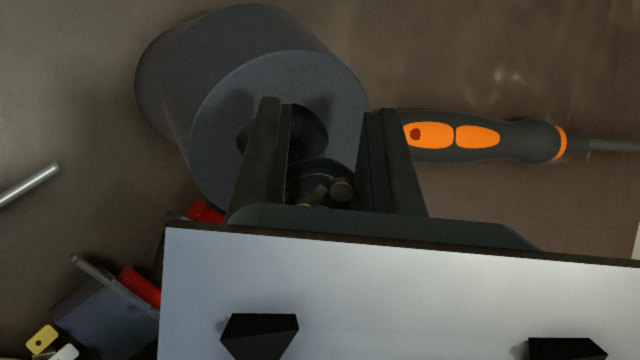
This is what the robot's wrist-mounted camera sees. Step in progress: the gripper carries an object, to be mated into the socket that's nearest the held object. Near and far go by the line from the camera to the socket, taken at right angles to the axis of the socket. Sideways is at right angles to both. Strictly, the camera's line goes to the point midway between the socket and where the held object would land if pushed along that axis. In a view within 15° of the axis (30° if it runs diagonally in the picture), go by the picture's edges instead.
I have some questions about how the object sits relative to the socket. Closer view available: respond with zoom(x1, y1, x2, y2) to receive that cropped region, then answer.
zoom(180, 40, 410, 270)
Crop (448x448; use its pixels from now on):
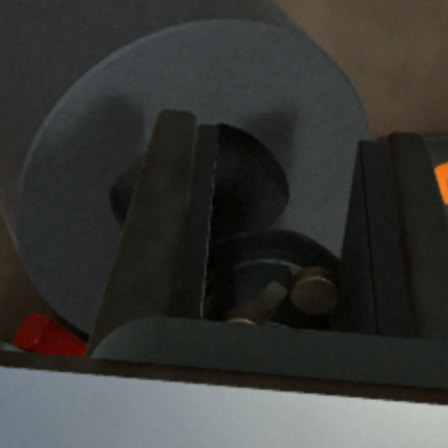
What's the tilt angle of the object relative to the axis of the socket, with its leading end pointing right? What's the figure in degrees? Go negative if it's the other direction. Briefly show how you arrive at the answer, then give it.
Leading end at (270, 297)
10 mm back along its center line: (265, 351)
If it were straight, that would be at (302, 344)
The difference has a component of 34.2 px left
At about 8.59 px/mm, that's 34.2 / 8.59 = 4.0 mm
Its back end leans asin(4.0 / 10) = 24° that way, so its leading end points right
=> +24
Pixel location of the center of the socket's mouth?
(202, 197)
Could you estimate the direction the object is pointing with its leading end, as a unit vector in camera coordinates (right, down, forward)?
[0.06, -0.61, 0.79]
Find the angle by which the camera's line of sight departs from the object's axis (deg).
39°
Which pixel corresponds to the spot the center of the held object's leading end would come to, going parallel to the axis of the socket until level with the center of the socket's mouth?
(203, 198)
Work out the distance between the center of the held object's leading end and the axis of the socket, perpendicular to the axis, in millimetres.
0.3 mm
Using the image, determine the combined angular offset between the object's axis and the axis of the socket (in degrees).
25°
